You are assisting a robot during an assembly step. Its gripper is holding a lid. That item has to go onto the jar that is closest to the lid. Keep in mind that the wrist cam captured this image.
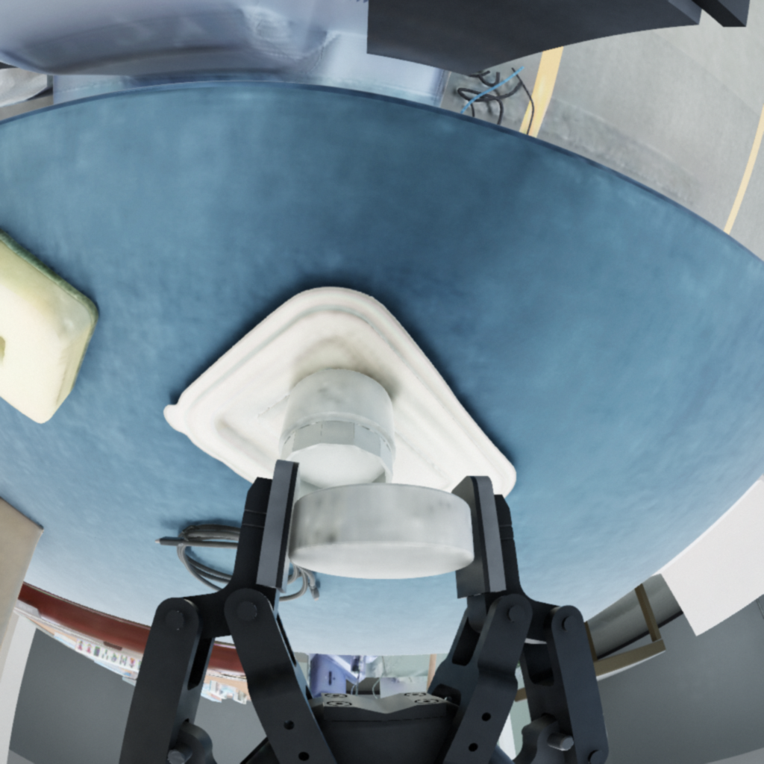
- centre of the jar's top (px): (335,482)
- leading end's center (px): (381,515)
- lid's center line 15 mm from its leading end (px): (381,562)
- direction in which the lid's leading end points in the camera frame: [0.01, -0.79, 0.61]
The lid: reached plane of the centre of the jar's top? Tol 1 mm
no
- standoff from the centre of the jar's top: 33.0 mm
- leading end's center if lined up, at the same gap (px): (332,553)
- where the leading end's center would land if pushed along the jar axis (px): (377,437)
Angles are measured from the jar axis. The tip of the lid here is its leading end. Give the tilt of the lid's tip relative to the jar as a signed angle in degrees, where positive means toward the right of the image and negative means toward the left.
+2°
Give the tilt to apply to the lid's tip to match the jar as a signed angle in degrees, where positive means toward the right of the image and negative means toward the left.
-2°
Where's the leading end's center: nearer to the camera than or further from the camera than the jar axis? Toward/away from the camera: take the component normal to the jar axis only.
nearer
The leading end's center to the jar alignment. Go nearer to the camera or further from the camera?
further
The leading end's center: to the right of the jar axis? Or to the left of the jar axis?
right
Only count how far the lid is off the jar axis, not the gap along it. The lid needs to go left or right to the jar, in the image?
Left
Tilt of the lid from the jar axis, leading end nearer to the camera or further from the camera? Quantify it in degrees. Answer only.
nearer, 14°
